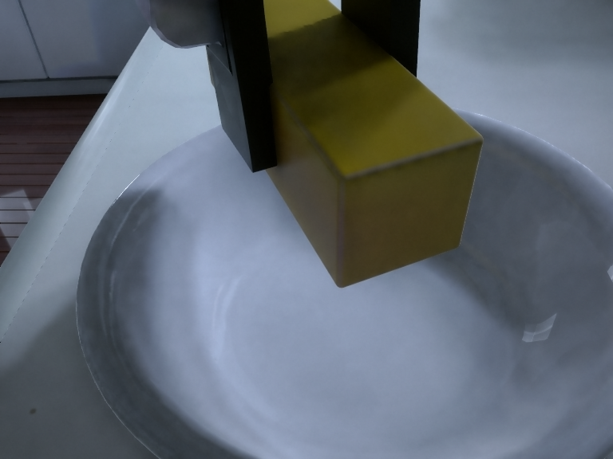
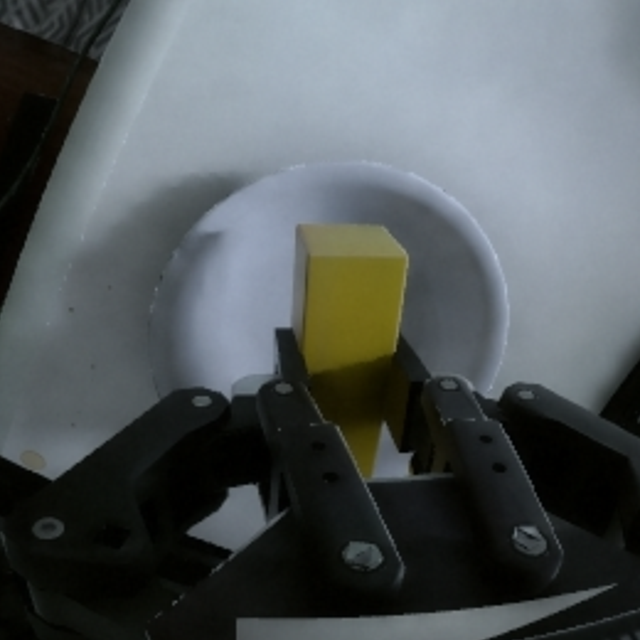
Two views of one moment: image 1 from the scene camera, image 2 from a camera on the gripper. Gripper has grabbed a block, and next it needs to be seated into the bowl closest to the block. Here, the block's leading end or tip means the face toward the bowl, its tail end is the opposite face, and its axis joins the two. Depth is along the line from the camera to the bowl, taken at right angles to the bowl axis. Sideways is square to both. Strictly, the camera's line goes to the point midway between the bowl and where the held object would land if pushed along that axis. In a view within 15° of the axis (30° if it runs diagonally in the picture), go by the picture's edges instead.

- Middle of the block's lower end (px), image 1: [314, 152]
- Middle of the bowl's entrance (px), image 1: [362, 234]
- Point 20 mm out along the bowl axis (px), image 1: [364, 168]
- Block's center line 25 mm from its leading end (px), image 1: [313, 54]
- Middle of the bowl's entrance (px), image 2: [338, 351]
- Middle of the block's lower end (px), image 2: [330, 346]
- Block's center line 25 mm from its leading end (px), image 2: [344, 388]
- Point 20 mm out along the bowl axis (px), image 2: [348, 378]
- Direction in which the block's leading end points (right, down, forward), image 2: [0.01, -0.40, 0.92]
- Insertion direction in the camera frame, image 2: [0.02, -0.36, 0.93]
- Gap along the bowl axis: 19.5 mm
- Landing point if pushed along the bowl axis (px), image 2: [321, 322]
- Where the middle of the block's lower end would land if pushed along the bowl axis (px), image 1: [317, 215]

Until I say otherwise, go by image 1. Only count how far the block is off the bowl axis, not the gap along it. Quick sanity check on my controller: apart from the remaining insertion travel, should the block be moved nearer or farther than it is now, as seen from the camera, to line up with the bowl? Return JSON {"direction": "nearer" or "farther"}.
{"direction": "nearer"}

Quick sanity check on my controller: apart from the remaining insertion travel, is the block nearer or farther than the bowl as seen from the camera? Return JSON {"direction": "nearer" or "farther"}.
{"direction": "farther"}

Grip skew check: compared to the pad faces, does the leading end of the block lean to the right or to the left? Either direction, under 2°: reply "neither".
neither

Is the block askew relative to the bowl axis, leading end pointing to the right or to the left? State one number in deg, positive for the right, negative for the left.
-2

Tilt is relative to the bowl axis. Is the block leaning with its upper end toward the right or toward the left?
Its upper end is leaning toward the right.

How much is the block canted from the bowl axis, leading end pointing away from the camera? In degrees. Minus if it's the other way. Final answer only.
+2
